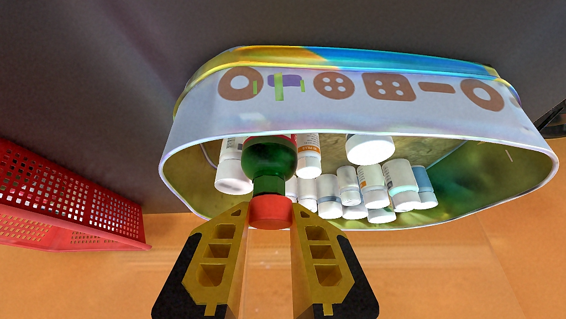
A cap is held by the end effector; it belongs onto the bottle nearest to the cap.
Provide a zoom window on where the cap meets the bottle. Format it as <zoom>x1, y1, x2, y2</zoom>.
<zoom>210, 150, 310, 250</zoom>
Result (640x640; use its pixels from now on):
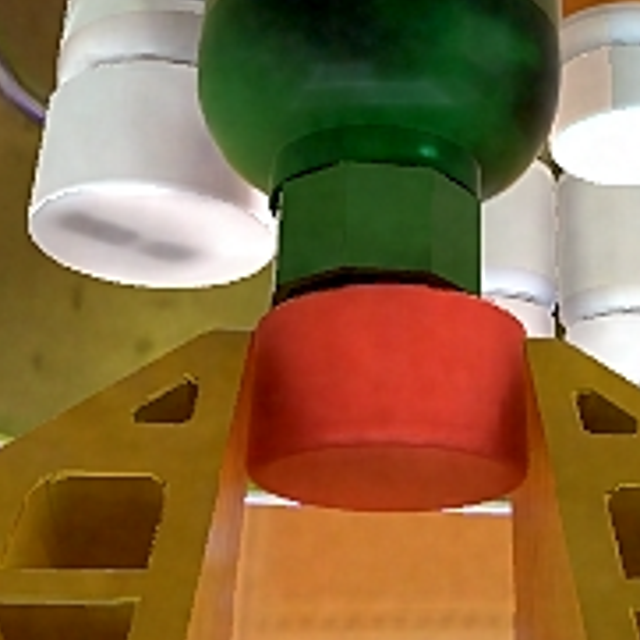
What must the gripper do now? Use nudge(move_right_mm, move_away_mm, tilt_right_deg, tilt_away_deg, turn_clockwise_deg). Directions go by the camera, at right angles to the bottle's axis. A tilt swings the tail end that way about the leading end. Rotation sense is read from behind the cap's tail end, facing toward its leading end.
nudge(-1.8, -0.1, 0, 0, 0)
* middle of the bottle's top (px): x=375, y=308
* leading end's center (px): x=391, y=333
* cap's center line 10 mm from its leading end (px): x=389, y=433
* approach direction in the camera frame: [0.00, -0.85, 0.52]
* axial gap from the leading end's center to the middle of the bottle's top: 2.6 mm
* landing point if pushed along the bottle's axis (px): x=392, y=309
